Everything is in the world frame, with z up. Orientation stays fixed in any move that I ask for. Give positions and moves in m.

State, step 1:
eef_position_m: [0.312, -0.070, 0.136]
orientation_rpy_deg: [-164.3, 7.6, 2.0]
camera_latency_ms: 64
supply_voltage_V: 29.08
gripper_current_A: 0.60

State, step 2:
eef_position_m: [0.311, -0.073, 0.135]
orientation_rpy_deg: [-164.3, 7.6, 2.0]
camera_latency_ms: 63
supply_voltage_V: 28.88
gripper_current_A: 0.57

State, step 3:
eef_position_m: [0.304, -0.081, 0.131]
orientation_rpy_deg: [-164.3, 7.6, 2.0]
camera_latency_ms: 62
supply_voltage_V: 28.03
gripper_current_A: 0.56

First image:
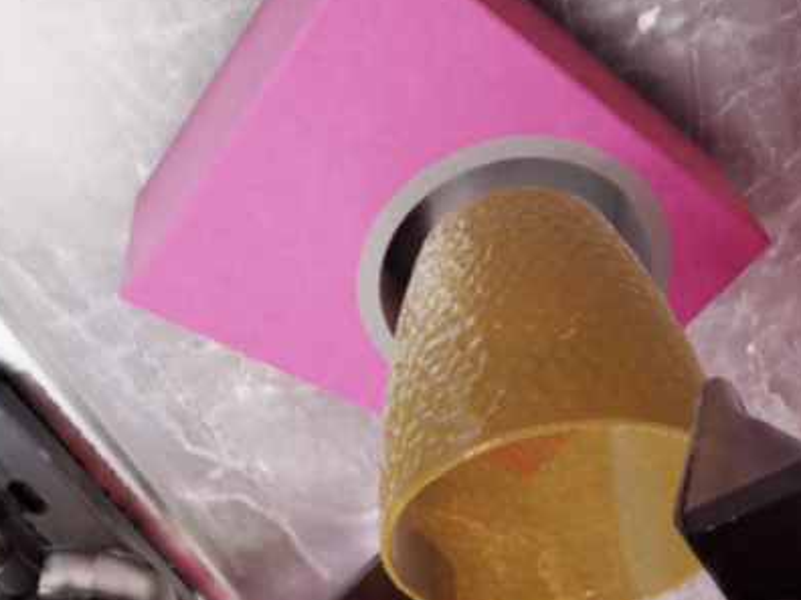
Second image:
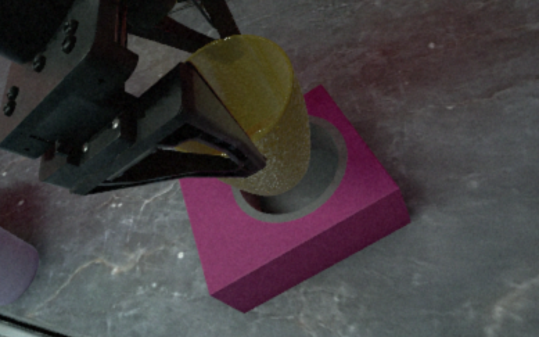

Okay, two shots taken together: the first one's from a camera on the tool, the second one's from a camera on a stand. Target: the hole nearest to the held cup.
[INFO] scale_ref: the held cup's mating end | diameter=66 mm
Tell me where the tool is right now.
[0.304, -0.081, 0.131]
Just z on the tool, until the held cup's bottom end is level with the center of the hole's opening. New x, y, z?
[0.304, -0.081, 0.127]
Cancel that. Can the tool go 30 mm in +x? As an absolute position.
[0.334, -0.081, 0.131]
